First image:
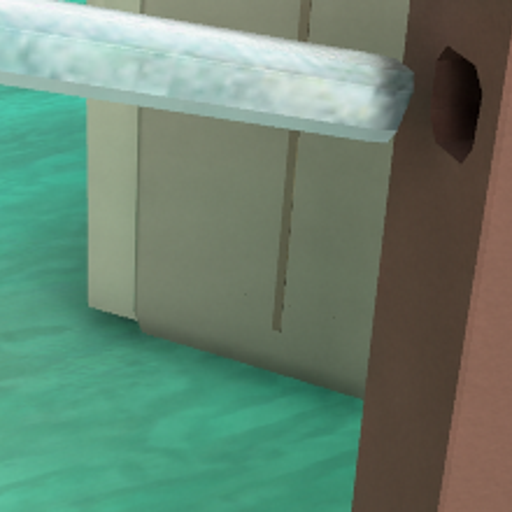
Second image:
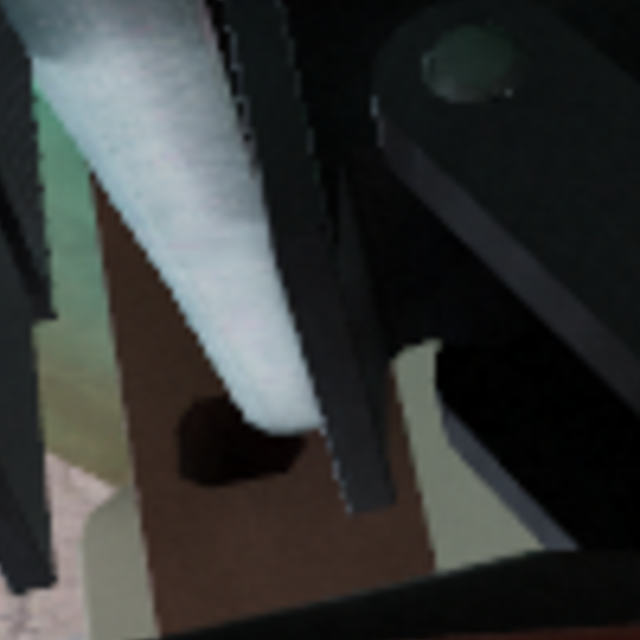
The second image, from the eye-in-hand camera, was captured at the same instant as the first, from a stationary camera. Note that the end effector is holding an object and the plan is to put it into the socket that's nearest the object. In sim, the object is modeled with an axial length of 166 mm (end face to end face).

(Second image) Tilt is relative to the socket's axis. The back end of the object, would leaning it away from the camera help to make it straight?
Yes

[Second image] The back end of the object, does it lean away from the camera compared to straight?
No

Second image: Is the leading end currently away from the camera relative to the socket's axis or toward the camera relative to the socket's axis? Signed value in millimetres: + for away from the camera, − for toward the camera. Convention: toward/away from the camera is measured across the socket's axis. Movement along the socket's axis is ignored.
0
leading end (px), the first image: (391, 101)
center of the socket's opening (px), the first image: (454, 105)
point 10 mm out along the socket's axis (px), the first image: (345, 115)
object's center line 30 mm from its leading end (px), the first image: (91, 49)
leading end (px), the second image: (301, 393)
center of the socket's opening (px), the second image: (238, 436)
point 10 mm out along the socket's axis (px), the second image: (220, 389)
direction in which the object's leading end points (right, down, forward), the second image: [0.07, 0.27, 0.96]
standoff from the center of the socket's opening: 4 mm
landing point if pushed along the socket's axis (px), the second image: (306, 410)
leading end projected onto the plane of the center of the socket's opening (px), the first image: (429, 97)

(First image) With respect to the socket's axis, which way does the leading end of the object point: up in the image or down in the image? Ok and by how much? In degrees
down, 14°

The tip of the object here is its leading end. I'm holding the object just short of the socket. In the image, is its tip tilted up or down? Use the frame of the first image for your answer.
Down
